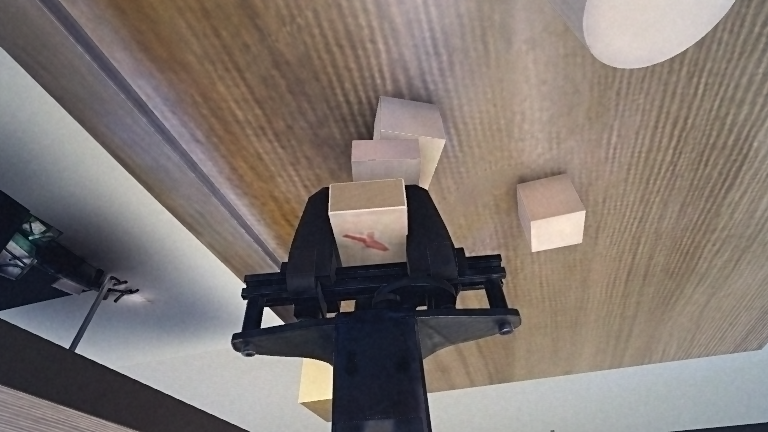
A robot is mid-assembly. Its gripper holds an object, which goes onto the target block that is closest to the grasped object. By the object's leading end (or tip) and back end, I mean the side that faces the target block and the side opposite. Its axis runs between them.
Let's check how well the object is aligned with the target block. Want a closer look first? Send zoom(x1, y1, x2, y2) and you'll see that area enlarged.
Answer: zoom(250, 130, 440, 320)
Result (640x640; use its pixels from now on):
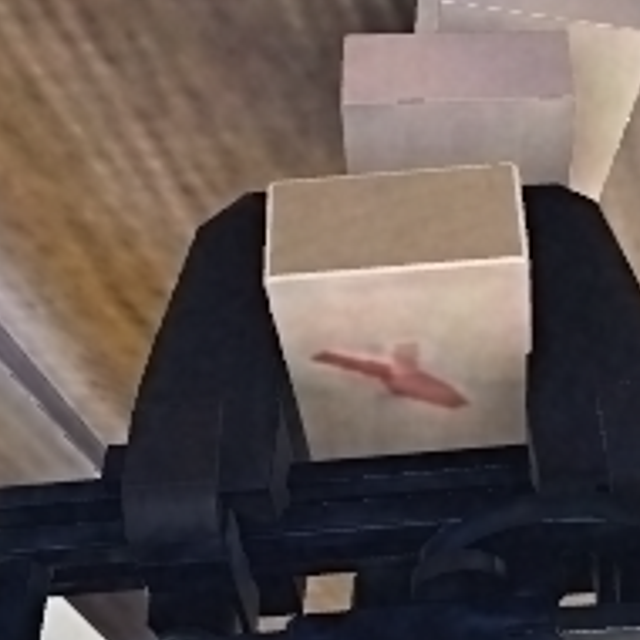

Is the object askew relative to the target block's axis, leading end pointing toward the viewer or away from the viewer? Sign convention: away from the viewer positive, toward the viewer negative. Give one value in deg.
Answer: -4

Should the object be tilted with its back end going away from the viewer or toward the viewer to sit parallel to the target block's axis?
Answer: toward

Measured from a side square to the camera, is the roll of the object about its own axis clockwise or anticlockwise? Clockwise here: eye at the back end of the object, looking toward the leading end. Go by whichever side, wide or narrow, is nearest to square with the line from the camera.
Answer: anticlockwise

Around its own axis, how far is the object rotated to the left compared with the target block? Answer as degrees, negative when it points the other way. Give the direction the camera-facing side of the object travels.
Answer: 3

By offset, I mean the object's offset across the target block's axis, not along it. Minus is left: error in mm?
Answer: -6.5 mm

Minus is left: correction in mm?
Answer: 6.5 mm

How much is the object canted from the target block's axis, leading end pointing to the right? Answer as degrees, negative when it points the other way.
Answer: -2

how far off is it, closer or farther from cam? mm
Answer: closer, 2.8 mm

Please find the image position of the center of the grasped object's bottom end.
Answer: (413, 328)

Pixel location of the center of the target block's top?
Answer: (460, 269)

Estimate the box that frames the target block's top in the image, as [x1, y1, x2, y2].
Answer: [337, 96, 579, 406]

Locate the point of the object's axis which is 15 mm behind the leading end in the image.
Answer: (418, 424)

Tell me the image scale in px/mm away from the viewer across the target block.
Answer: 4.9

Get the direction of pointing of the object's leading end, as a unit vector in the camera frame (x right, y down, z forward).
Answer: [-0.06, -0.78, 0.62]

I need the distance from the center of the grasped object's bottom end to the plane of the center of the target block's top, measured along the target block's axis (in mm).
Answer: 13.2 mm

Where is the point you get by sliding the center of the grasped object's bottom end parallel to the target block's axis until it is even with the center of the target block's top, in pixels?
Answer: (413, 256)

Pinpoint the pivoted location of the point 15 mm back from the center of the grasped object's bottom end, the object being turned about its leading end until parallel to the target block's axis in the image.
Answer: (414, 418)
